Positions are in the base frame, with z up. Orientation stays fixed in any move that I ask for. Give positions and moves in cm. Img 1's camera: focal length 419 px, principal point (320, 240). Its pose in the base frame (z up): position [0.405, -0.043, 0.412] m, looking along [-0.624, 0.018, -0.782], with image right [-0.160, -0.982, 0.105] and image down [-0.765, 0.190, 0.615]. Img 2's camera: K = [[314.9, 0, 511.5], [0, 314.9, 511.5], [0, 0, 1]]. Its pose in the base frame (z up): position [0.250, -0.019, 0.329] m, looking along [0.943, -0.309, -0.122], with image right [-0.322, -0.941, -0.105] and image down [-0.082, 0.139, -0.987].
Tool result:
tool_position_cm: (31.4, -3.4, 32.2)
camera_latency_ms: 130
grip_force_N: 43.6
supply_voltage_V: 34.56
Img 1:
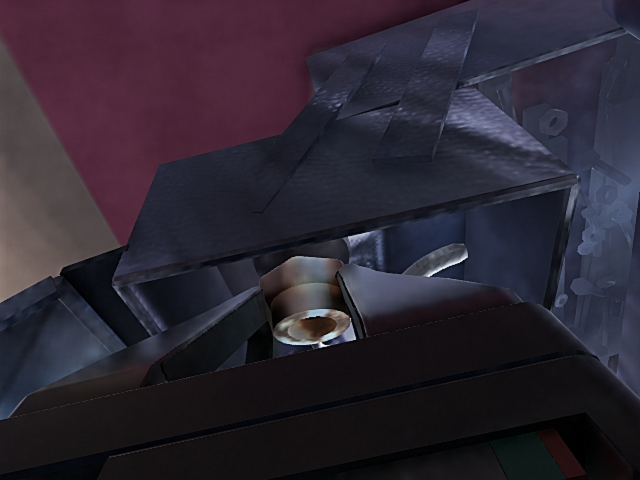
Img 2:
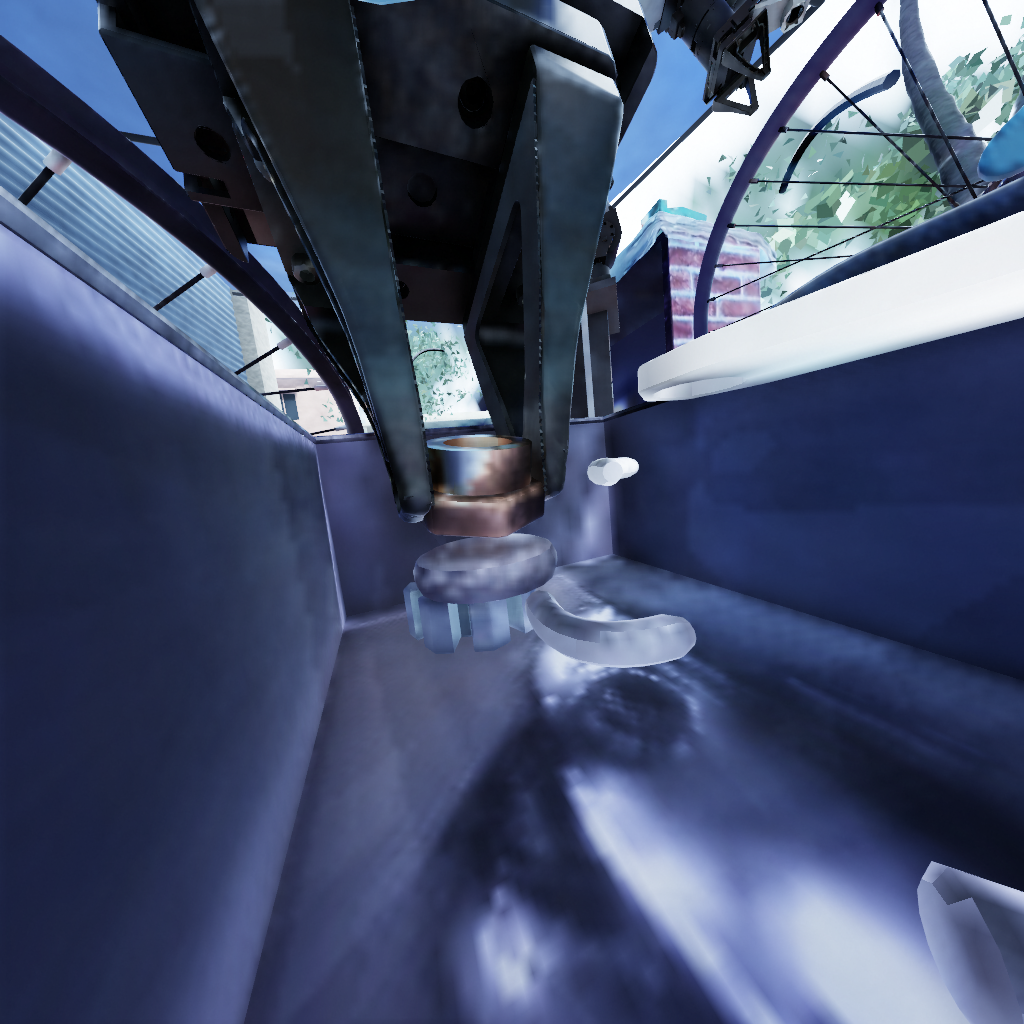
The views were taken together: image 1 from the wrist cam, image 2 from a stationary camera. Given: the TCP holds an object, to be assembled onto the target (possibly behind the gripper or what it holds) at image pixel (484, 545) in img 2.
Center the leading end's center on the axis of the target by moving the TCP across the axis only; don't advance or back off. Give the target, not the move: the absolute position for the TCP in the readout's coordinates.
(31.4, -3.4, 32.2)
